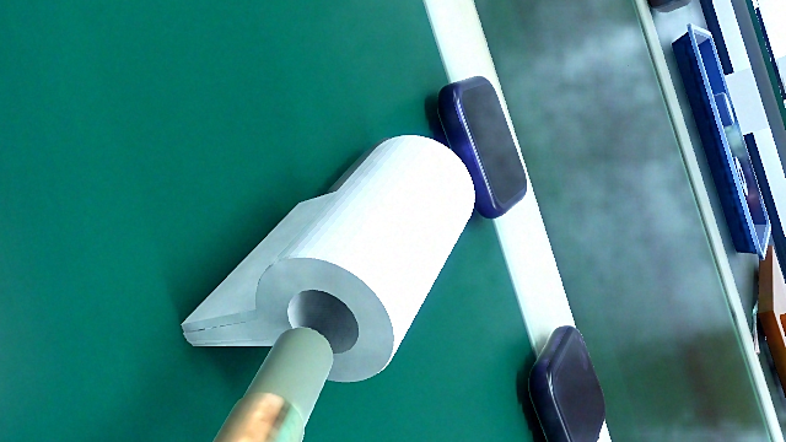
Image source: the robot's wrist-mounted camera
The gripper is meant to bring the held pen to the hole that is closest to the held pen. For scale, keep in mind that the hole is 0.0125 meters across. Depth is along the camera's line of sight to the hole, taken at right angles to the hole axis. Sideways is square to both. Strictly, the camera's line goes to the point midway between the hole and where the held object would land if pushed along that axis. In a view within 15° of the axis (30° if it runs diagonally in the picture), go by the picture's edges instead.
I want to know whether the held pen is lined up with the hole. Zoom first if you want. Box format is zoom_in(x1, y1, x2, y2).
zoom_in(160, 182, 420, 442)
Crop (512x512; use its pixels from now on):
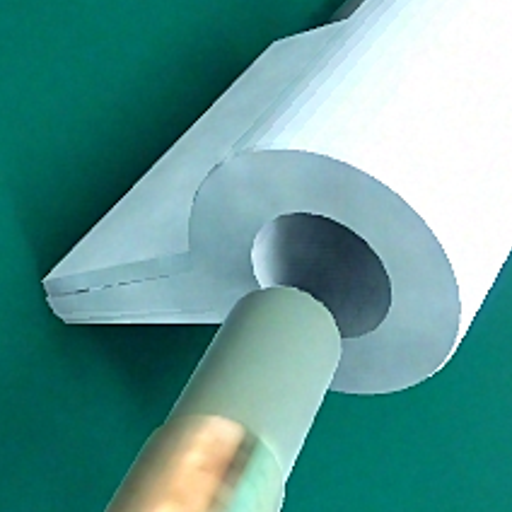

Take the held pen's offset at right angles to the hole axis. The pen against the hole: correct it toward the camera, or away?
toward the camera

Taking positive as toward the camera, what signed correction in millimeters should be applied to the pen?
+3.5 mm

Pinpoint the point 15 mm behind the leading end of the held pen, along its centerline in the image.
(227, 447)

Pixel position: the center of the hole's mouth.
(320, 276)

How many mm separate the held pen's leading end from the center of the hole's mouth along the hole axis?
3.5 mm

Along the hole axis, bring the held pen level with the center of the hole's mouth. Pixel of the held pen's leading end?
(307, 303)

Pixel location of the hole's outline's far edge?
(290, 320)

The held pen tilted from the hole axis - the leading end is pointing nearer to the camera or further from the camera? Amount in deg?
Further, 9.1 degrees

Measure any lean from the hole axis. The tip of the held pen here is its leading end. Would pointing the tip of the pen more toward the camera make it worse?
No

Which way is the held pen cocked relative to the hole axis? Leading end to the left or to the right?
Left

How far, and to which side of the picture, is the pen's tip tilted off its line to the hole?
5.2° to the left

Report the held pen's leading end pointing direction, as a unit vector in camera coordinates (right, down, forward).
[0.19, -0.42, 0.89]

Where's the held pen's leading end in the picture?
(288, 329)

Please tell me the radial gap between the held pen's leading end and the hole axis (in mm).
3.5 mm
